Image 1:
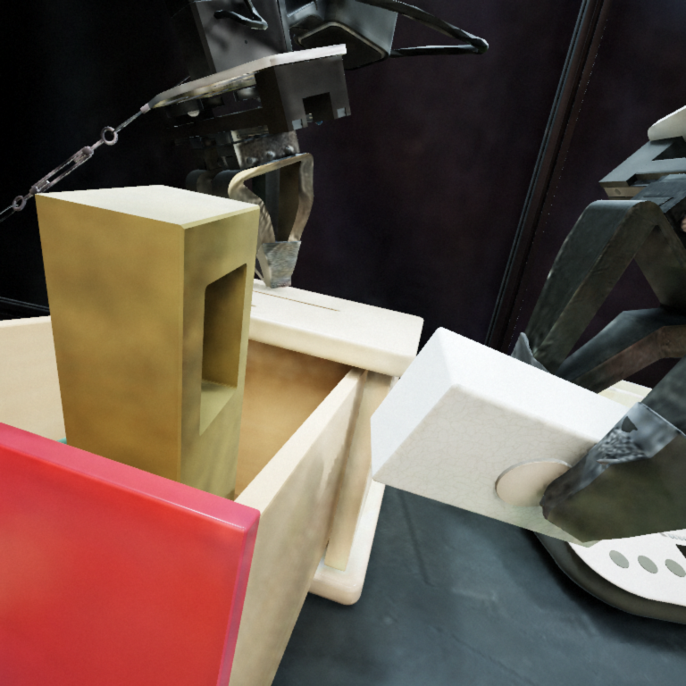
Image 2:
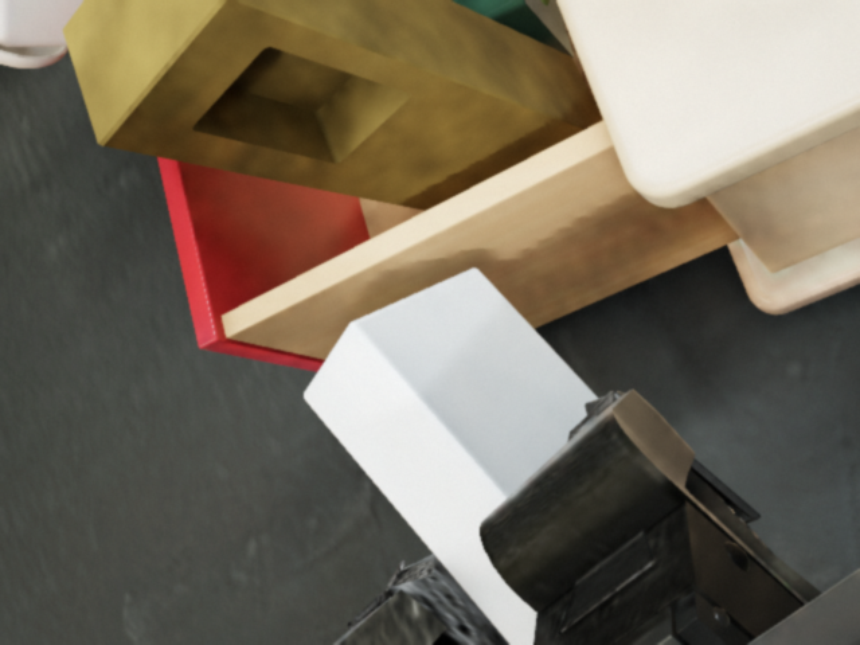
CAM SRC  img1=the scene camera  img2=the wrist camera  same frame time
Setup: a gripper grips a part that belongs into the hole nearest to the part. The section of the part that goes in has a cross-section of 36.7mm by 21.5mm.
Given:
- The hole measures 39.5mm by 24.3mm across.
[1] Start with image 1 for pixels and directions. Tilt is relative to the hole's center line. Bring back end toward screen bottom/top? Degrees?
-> Toward screen top, 7°
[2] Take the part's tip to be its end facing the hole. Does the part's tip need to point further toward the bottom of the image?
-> Yes
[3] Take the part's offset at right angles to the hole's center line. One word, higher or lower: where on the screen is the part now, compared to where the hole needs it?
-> lower
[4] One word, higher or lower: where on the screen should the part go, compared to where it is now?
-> higher
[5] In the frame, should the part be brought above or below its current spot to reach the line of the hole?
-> Above
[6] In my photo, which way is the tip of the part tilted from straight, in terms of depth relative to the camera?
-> Toward the camera
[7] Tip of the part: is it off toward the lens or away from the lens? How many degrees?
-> Toward the lens, 18°
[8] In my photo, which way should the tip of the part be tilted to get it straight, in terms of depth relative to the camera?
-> Away from the camera
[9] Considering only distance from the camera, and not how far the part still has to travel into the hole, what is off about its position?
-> It is too close to the camera
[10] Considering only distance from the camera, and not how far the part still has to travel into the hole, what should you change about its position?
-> Move it farther from the camera
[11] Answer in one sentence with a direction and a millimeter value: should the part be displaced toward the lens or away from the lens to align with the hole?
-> It should be displaced 1.1 mm away from the lens.
